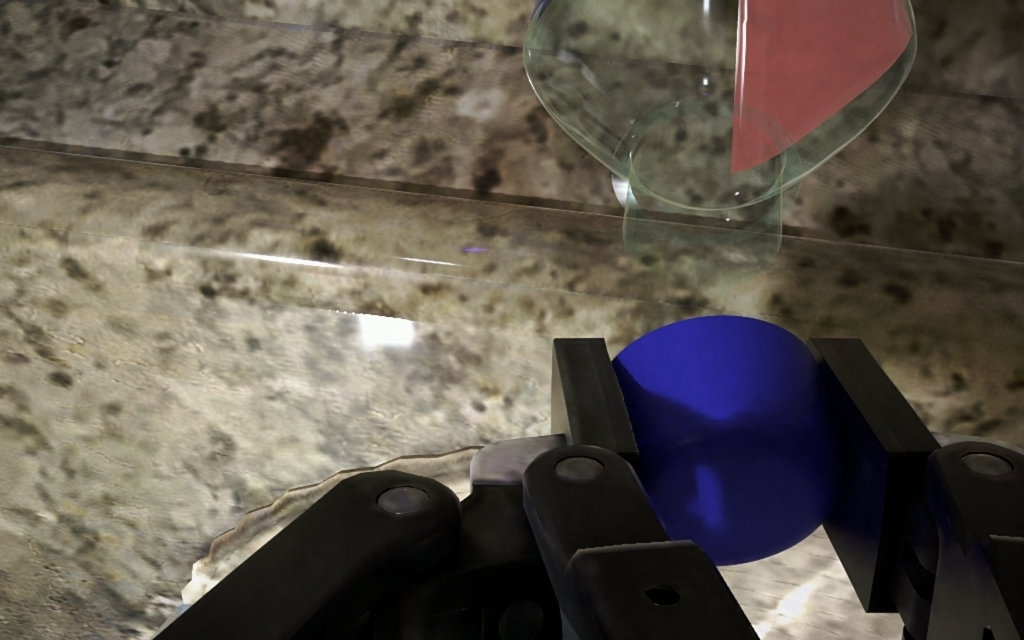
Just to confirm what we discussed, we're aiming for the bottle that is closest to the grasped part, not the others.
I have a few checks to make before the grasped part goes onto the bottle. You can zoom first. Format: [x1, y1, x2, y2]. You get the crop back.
[404, 0, 1024, 620]
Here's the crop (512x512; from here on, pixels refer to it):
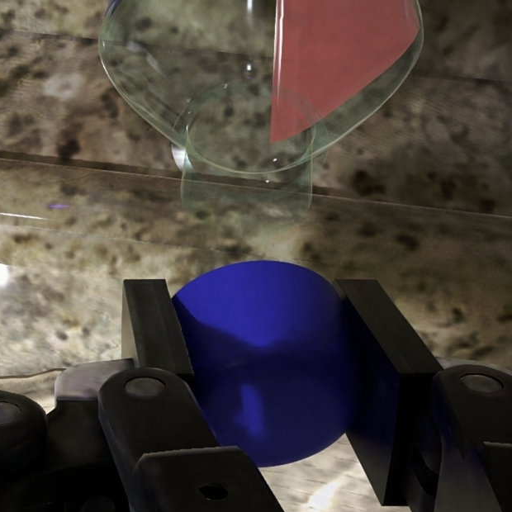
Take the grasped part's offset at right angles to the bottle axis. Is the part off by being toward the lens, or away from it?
Toward the lens, 4 mm.
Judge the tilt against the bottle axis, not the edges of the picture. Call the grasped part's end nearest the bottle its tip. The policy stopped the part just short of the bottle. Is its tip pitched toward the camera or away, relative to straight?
Its tip is pitched away from the camera.
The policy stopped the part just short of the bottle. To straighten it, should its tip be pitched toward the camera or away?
Its tip should be pitched toward the camera.
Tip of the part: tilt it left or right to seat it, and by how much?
Right by 10°
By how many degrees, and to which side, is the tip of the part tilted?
10° to the left
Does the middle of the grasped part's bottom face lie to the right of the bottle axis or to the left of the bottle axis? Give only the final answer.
Right
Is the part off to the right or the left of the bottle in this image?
The right
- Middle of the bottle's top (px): (245, 194)
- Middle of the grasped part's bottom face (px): (249, 325)
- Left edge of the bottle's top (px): (179, 191)
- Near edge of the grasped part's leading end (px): (253, 259)
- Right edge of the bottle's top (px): (312, 197)
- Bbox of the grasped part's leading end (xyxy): [157, 258, 343, 384]
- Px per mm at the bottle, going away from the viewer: 3.7
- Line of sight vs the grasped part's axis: 48 deg
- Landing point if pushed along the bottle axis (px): (258, 180)
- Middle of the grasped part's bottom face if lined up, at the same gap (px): (235, 338)
